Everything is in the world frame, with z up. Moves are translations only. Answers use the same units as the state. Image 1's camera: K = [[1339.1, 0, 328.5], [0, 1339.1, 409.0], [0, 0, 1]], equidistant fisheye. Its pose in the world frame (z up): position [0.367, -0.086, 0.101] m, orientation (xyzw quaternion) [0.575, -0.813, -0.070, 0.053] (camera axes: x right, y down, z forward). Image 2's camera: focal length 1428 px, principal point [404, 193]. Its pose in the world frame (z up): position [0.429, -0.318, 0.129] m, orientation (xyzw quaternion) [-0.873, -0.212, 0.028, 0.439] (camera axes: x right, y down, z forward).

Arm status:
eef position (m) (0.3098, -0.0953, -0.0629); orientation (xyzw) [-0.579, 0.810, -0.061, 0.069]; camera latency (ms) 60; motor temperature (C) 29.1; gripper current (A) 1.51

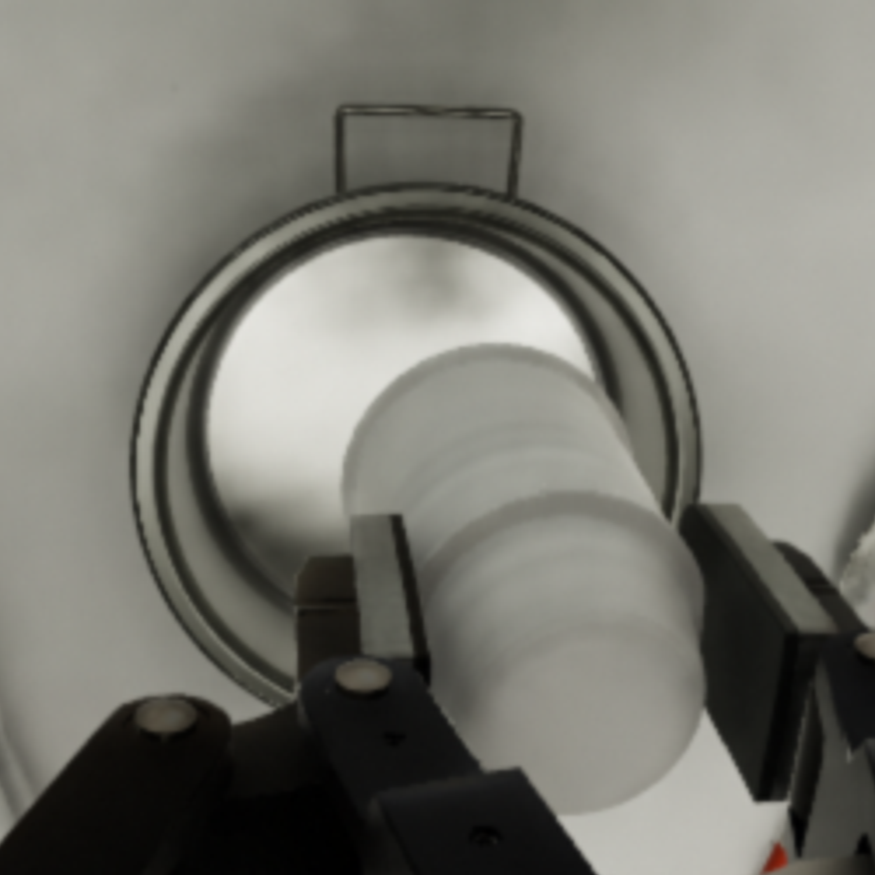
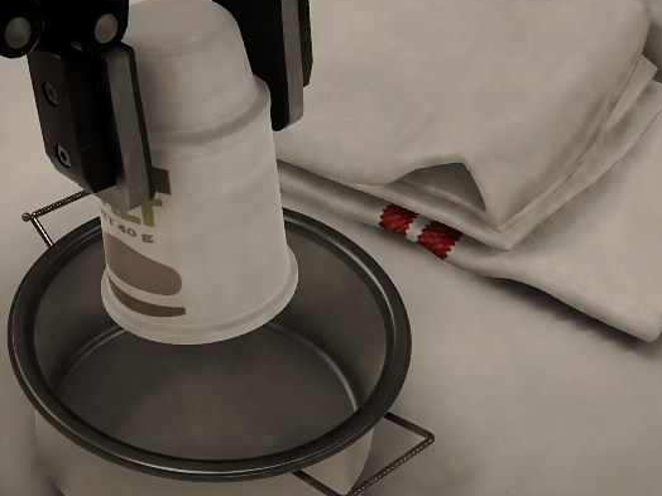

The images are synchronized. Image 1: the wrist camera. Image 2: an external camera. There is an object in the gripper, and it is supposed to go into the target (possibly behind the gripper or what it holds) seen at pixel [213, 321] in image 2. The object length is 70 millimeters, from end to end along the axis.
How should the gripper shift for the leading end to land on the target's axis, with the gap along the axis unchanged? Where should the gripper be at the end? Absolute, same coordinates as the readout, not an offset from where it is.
(0.3093, -0.0861, -0.0629)
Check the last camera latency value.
60 ms
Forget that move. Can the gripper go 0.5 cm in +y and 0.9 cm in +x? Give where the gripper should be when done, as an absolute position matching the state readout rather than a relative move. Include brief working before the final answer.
Now at (0.3098, -0.0953, -0.0629)
Move by (0.0090, 0.0050, 0.0000)
x: 0.3098 + 0.0090 = 0.3188
y: -0.0953 + 0.0050 = -0.0903
z: -0.0629 + 0.0000 = -0.0629
=> (0.3188, -0.0903, -0.0629)
